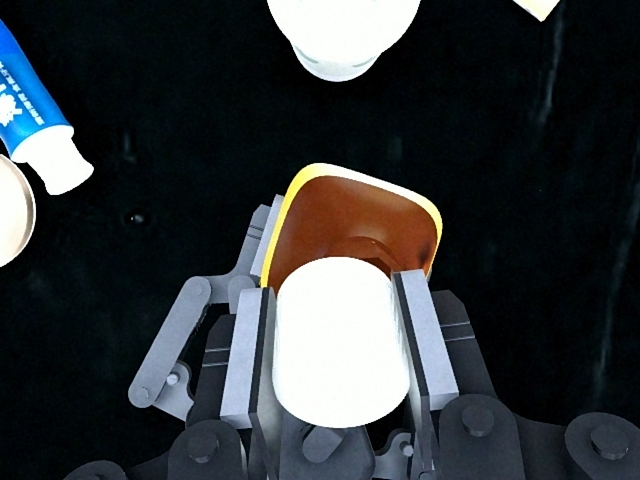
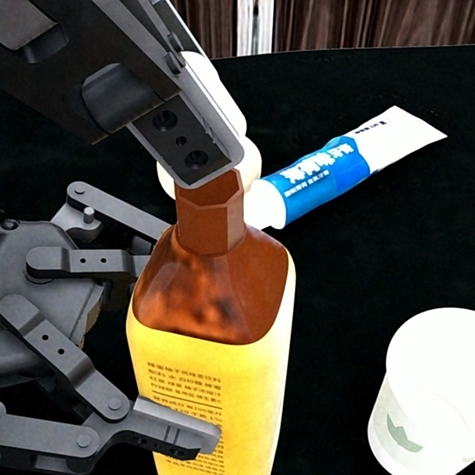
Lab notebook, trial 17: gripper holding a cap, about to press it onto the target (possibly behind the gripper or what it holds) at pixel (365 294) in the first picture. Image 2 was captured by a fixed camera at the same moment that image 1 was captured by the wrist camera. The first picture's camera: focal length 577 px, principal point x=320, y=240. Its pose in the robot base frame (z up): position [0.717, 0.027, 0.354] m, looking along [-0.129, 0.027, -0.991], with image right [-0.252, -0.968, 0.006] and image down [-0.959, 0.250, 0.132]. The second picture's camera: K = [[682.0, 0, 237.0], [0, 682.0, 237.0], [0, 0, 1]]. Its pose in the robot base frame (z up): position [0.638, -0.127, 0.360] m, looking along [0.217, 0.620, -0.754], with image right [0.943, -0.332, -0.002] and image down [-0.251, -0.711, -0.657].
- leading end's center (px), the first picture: x=336, y=304
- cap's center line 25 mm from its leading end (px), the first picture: x=342, y=384
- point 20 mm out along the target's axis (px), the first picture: x=372, y=314
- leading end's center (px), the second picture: x=205, y=142
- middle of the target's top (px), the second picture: x=208, y=183
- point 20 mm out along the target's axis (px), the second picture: x=205, y=135
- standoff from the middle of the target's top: 10.7 mm
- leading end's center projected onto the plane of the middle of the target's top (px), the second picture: x=206, y=166
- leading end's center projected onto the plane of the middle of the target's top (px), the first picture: x=335, y=294
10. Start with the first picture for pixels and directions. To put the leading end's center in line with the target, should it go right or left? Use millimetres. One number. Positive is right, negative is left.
7.8
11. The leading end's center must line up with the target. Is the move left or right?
right
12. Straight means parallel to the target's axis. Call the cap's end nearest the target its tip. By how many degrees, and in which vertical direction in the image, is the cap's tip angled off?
27° up
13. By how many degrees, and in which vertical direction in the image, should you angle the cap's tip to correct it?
27° down
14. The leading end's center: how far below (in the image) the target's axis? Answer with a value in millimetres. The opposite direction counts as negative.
0.2
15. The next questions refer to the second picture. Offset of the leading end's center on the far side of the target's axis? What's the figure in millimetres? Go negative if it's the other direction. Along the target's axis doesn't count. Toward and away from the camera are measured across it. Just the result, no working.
7.8
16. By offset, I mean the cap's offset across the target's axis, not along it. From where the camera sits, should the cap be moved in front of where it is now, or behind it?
in front
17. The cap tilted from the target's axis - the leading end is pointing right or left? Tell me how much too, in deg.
right, 27 deg
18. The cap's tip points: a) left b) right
b
